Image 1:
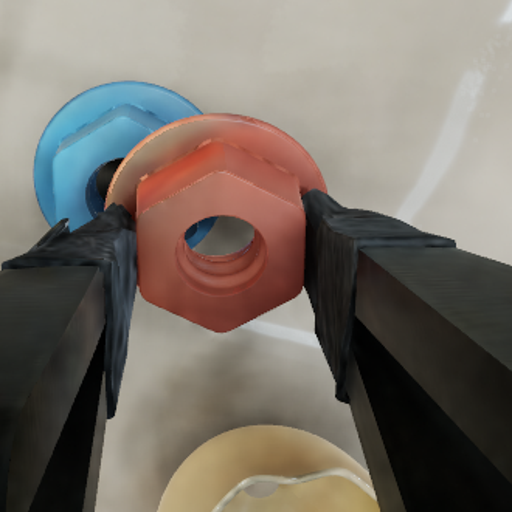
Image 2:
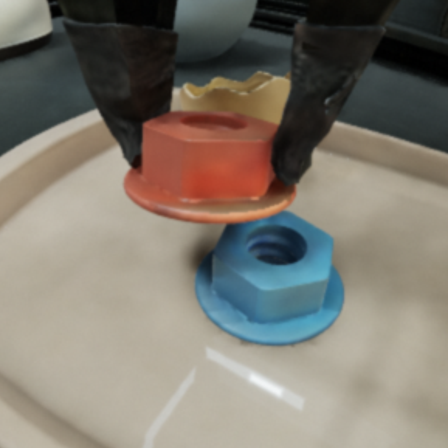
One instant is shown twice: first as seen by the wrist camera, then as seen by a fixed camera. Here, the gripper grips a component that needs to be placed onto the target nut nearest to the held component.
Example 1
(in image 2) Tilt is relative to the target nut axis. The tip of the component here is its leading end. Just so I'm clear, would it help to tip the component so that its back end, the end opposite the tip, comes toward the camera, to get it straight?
Yes
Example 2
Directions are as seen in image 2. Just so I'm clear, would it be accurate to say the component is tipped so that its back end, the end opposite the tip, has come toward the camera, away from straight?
No
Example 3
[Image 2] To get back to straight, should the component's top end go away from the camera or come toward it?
Toward
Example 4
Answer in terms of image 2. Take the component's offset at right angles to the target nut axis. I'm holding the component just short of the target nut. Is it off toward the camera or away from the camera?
It's off away from the camera.
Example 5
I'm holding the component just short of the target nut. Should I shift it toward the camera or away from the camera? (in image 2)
I should shift it toward the camera.
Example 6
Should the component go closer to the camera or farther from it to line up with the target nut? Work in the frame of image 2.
Closer
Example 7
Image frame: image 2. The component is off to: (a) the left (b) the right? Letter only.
a
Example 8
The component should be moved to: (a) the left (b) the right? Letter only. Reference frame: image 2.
b
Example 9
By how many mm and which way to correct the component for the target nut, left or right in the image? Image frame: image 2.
15 mm right
